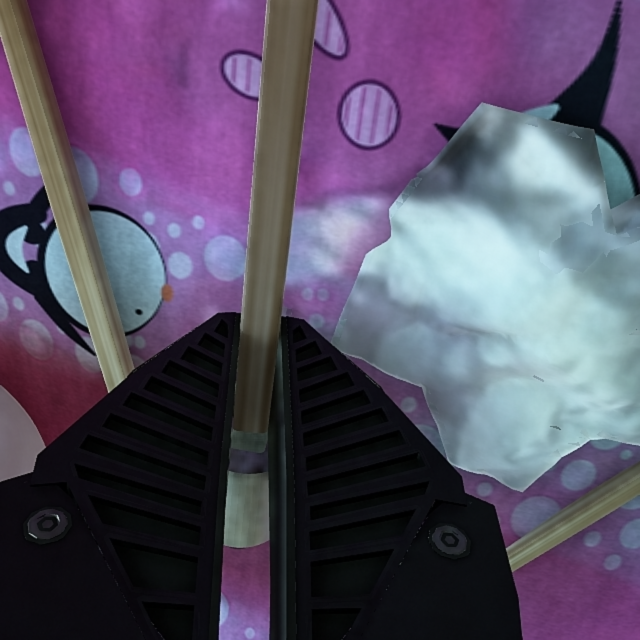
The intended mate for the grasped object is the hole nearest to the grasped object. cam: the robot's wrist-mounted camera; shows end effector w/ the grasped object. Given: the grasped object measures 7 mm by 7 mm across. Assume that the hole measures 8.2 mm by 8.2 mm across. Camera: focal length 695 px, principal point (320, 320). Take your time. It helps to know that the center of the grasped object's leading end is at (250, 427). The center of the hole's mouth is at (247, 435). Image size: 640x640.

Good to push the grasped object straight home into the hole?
No. Turn the grasped object 6 degrees clockwise, as seen from its tail end. Then slide it straight in.

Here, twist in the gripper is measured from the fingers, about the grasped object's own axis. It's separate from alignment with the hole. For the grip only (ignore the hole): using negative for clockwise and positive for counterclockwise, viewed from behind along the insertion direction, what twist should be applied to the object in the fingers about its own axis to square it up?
4°

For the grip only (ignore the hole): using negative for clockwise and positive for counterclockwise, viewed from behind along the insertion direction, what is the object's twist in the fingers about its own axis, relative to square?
-4°

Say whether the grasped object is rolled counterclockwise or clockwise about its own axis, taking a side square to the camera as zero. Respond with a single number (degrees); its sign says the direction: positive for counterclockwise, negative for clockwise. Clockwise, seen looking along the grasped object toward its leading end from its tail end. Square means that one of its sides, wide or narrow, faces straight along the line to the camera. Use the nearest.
-2

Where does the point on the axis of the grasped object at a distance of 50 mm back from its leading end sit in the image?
(273, 200)

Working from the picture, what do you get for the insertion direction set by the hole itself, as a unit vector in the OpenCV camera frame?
[-0.13, 0.82, 0.56]

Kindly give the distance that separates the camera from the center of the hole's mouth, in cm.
14.3 cm

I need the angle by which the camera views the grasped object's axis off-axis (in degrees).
46 degrees

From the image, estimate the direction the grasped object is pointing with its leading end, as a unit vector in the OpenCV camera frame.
[-0.13, 0.81, 0.57]

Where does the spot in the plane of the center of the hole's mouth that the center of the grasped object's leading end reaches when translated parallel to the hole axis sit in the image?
(249, 435)

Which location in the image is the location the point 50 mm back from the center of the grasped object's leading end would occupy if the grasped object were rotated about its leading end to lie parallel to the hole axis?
(274, 199)
